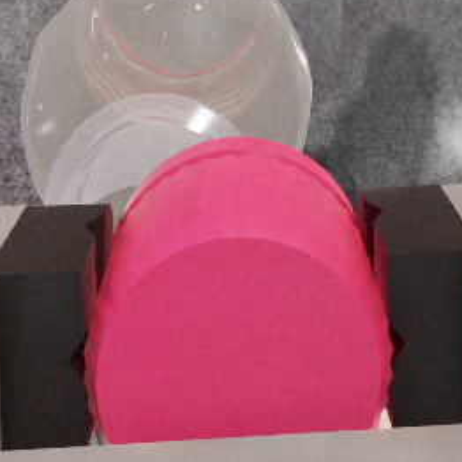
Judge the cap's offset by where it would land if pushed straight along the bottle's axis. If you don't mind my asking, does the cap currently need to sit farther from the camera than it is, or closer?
farther
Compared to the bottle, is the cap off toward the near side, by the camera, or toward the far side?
Toward the near side, 3.2 mm.
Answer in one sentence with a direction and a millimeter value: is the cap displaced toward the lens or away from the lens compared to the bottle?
It is displaced 3.2 mm toward the lens.
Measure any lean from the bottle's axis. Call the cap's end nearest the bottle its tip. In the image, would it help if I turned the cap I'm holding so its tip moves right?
No
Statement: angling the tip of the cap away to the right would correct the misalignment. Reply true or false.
false
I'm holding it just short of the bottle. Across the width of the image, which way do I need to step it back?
To the left.
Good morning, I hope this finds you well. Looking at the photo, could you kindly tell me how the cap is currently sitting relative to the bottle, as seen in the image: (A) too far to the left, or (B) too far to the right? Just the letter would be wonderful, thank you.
B
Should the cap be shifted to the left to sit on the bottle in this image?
Yes
